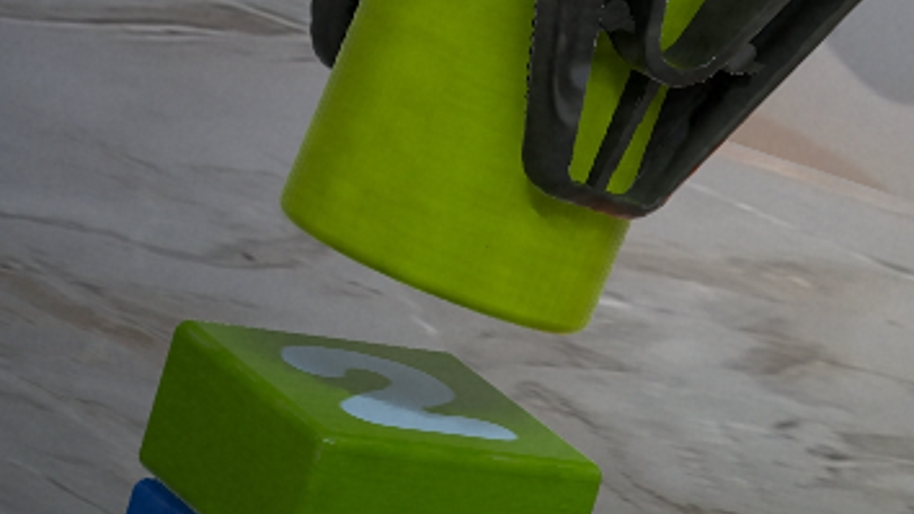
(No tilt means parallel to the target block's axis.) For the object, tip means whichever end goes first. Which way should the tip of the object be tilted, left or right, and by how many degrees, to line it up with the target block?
Right, 6 degrees
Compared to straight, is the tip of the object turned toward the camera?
Yes
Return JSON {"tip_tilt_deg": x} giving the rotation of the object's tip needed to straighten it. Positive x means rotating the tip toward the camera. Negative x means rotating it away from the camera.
{"tip_tilt_deg": -6}
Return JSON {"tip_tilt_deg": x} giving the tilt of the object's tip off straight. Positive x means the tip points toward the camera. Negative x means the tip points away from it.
{"tip_tilt_deg": 6}
